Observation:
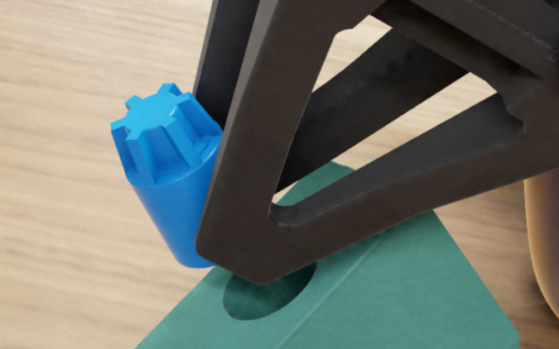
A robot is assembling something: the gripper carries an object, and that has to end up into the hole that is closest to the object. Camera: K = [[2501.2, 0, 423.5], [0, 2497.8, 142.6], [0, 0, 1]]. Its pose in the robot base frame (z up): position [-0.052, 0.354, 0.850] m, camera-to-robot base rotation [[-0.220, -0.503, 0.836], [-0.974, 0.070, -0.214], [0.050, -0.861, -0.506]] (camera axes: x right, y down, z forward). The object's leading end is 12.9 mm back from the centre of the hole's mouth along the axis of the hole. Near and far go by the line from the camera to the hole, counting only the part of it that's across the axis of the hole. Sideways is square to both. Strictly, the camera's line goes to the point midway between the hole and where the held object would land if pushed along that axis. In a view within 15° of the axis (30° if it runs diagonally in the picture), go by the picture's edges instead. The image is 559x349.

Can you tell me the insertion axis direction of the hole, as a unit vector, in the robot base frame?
[0.00, -0.53, -0.85]
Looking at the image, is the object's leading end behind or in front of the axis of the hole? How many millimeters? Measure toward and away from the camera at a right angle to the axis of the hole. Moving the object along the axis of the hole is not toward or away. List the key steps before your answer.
Leading end at [220, 234], hole at [270, 278]
Gap along the axis ≈ 12.9 mm
Pushed straight in, it lands at [257, 283]
Its miss has a component of 4.1 px away from the viewer
Scale that way ≈ 3.09 px/mm
Offset = 4.1 / 3.09 = 1.3 mm
=> 1.3 mm behind
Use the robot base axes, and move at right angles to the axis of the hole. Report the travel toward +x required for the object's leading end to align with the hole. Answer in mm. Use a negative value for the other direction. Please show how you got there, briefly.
Move to the right ≈ 2.3 mm, along [0.20, -0.83, 0.52]
Move away from the viewer ≈ -1.3 mm, along [0.98, 0.17, -0.11]
x: 2.3 × 0.2 + -1.3 × 0.98 = -0.8 mm
=> -0.8
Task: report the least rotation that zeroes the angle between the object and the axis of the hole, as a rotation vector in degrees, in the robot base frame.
[-7, 0, 0]
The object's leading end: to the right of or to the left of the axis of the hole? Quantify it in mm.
2.3 mm left
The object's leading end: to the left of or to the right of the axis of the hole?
left
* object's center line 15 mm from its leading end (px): [183, 170]
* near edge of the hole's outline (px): [288, 303]
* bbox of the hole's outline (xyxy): [222, 238, 317, 320]
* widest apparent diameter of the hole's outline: 110 px
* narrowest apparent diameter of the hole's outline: 60 px
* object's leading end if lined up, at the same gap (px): [232, 229]
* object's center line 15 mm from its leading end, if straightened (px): [174, 175]
